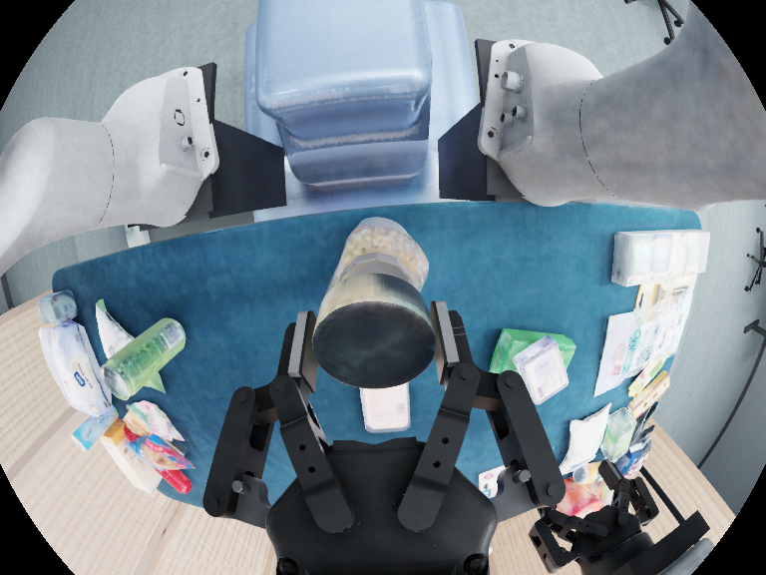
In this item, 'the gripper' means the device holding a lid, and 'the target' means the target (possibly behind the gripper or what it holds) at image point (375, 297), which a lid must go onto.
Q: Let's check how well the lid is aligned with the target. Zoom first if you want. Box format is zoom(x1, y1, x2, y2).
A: zoom(260, 220, 470, 430)
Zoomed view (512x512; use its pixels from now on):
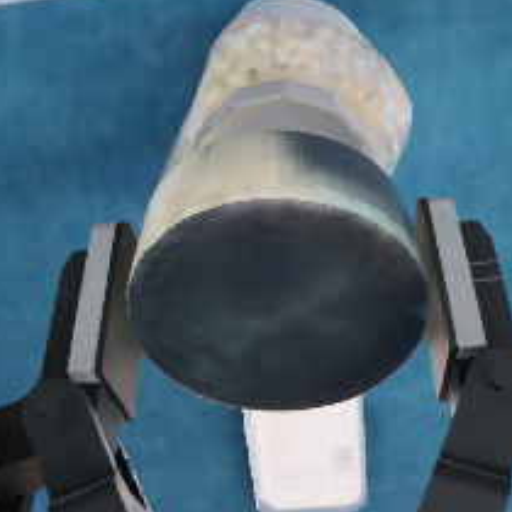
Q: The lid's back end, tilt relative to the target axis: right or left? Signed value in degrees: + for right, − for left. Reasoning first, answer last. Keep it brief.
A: Leading end at (277, 246)
20 mm back along its center line: (278, 307)
If it were straight, that would be at (275, 287)
The difference has a component of 2.8 px right
At about 4.97 px/mm, that's 2.8 / 4.97 = 0.6 mm
Its back end leans asin(0.6 / 20) = 2° that way, so its leading end points left
Final answer: 2
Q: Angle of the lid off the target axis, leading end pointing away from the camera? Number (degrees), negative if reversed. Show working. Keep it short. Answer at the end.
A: Leading end at (277, 246)
20 mm back along its center line: (278, 307)
If it were straight, that would be at (275, 287)
The difference has a component of 21.3 px farther from the camera
At about 4.31 px/mm, that's 21.3 / 4.31 = 4.9 mm
Its back end leans asin(4.9 / 20) = 14° that way, so its leading end points closer to the camera
Final answer: -14
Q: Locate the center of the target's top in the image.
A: (281, 190)
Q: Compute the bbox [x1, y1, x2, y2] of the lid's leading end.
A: [144, 129, 411, 339]
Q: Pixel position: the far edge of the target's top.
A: (278, 278)
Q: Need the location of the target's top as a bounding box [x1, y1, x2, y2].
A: [183, 94, 378, 277]
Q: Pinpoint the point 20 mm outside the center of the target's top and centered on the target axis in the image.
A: (280, 217)
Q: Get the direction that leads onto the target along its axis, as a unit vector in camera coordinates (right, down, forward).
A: [-0.01, -0.31, 0.95]
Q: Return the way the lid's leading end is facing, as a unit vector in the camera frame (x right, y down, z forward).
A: [-0.03, -0.54, 0.84]
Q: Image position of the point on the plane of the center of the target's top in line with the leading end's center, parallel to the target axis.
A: (279, 188)
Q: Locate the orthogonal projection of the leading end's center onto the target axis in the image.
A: (279, 248)
